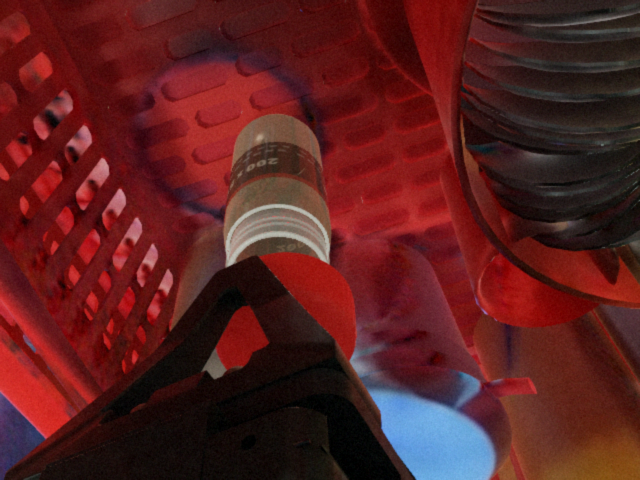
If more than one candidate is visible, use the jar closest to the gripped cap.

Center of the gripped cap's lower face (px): [285, 308]
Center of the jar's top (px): [278, 275]
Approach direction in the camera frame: [-0.06, -0.55, 0.84]
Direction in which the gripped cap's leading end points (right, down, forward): [-0.04, -0.55, 0.84]
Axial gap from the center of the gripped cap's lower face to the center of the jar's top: 17.4 mm
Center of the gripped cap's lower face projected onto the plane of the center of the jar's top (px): [285, 275]
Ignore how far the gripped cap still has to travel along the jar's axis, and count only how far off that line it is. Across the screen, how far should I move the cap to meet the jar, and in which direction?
2.3 mm to the left
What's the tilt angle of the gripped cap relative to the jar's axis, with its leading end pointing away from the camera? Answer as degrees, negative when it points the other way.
0
